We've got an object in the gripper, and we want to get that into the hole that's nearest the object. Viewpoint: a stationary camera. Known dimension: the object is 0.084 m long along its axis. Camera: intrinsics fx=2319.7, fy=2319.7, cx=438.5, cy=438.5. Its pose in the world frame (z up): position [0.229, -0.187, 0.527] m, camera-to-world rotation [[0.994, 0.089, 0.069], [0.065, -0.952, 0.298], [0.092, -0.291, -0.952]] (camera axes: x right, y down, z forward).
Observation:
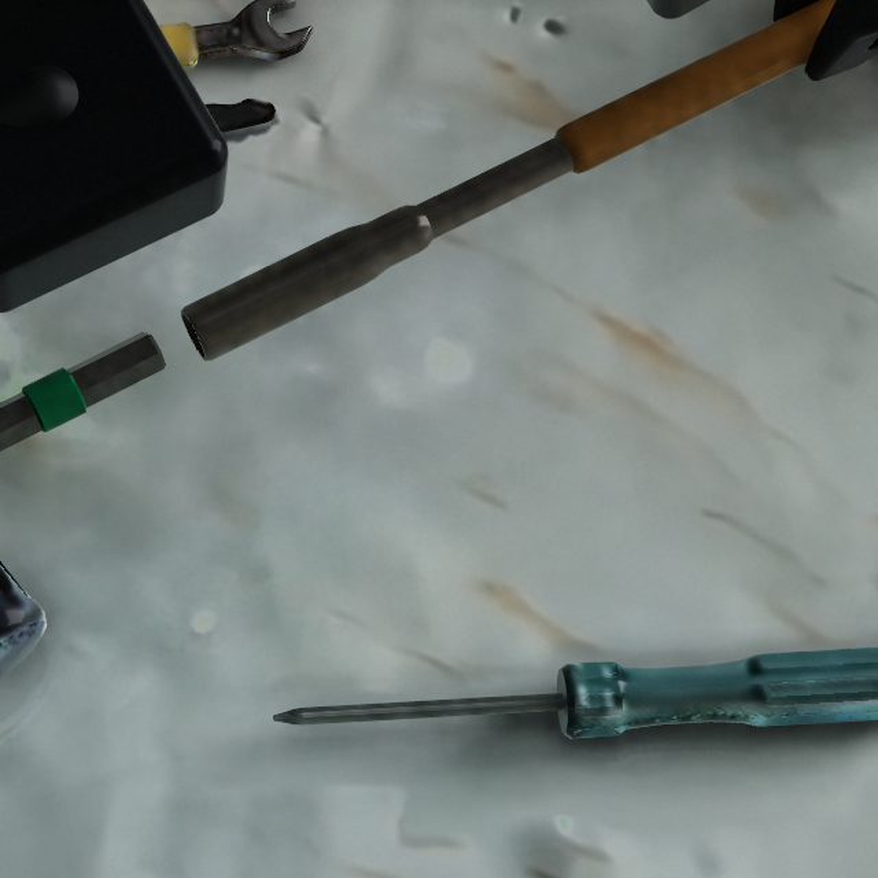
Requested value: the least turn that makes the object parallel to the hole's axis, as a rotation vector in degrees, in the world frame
[1, -1, -1]

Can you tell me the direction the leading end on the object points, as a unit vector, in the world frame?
[0.83, 0.56, -0.01]

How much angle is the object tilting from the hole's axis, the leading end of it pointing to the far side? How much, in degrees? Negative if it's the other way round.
1

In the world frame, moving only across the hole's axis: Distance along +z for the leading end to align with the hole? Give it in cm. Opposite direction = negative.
0.52

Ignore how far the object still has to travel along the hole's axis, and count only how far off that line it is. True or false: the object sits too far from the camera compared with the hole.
True

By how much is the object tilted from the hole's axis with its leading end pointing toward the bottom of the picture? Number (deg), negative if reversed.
0
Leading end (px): [156, 348]
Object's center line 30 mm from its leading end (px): [25, 414]
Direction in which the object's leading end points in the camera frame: [0.86, -0.45, 0.23]
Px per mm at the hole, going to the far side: 0.6

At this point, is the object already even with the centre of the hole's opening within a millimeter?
No
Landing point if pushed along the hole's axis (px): [188, 333]
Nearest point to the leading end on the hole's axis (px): [162, 351]
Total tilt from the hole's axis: 1 degree
